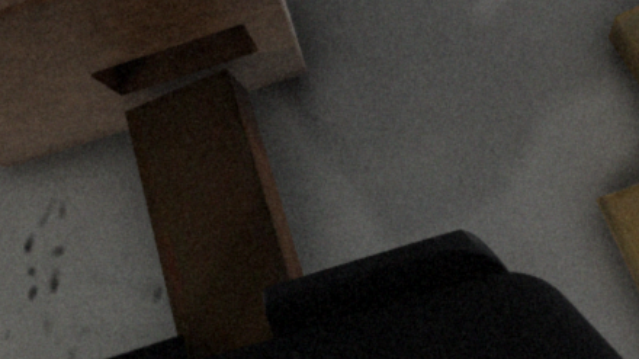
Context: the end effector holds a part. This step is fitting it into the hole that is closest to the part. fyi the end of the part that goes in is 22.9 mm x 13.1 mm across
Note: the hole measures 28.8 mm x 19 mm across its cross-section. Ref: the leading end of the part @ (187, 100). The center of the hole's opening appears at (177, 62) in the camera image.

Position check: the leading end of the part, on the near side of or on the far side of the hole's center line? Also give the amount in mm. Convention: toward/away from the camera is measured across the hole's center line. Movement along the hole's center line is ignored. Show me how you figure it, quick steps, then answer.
Leading end at (187, 100), hole at (177, 62)
Gap along the axis ≈ 3.8 mm
Pushed straight in, it lands at (182, 82)
Its miss has a component of 20.7 px to the far side
Scale that way ≈ 1.47 px/mm
Offset = 20.7 / 1.47 = 14.1 mm
Answer: 14.1 mm to the far side

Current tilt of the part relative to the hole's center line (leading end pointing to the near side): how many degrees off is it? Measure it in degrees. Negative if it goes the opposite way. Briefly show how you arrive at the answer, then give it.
If it were straight, the part would be seen about 76° from end-on
It's seen about 63° from end-on
Its rear end leans 76 - 63 = 13° to the near side, so its leading end points to the far side
Answer: -13

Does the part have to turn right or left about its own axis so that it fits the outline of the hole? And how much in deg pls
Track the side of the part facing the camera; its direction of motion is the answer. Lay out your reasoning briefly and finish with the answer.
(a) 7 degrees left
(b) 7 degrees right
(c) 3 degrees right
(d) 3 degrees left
Across its leading end, its midline runs from (137, 121) to (237, 79)
Matched to the hole, that would run from (135, 119) to (239, 81)
So it's rolled about 7° left
Answer: b

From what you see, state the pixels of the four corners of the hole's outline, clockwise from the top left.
(88, 74), (243, 23), (259, 51), (121, 96)

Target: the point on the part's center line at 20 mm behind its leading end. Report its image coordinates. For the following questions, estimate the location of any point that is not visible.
(212, 191)

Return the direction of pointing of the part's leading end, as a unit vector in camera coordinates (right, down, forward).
[-0.26, -0.88, 0.39]

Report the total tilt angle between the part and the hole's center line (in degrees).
12
